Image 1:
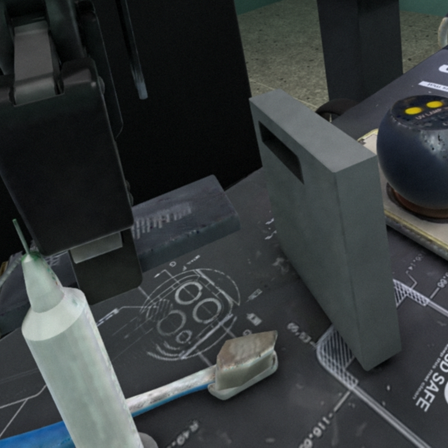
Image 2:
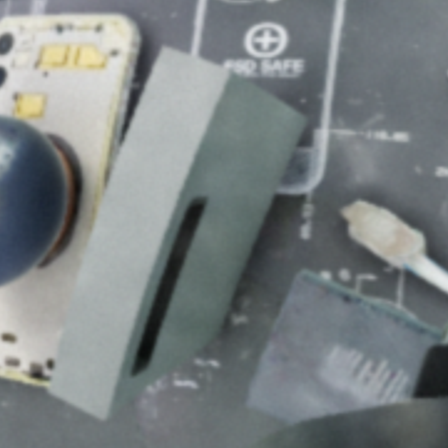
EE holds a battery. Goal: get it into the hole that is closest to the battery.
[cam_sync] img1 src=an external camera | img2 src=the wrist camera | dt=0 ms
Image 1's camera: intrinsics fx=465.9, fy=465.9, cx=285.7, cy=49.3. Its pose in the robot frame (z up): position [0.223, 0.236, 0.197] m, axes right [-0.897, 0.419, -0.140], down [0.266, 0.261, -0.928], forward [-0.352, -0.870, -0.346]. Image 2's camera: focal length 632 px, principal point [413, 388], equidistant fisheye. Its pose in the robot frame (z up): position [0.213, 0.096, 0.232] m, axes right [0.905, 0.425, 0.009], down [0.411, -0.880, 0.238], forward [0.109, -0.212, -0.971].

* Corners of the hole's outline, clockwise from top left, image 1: [258, 120], [297, 157], [302, 182], [263, 142]
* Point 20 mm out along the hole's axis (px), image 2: [235, 320]
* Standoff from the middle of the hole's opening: 26.9 mm
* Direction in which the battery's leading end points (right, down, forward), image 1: [0.90, -0.28, 0.35]
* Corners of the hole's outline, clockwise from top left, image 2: [188, 205], [205, 204], [149, 361], [130, 373]
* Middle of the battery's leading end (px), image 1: [227, 198]
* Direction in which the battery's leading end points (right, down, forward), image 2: [-0.91, -0.41, -0.12]
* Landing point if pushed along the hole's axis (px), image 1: [280, 177]
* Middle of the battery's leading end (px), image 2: [269, 337]
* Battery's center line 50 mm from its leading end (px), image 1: [117, 243]
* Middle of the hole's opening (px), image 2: [166, 288]

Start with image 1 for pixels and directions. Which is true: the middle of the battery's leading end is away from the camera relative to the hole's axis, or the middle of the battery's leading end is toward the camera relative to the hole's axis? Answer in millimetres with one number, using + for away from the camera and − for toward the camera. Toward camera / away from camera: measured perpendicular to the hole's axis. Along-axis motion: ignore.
14.6
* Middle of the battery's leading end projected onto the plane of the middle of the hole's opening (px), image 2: [184, 298]

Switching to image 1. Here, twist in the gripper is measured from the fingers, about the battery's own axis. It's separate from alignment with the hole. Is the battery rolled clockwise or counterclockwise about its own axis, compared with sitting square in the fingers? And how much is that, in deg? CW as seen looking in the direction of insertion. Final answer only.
Counterclockwise, 5 deg
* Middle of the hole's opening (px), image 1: [278, 148]
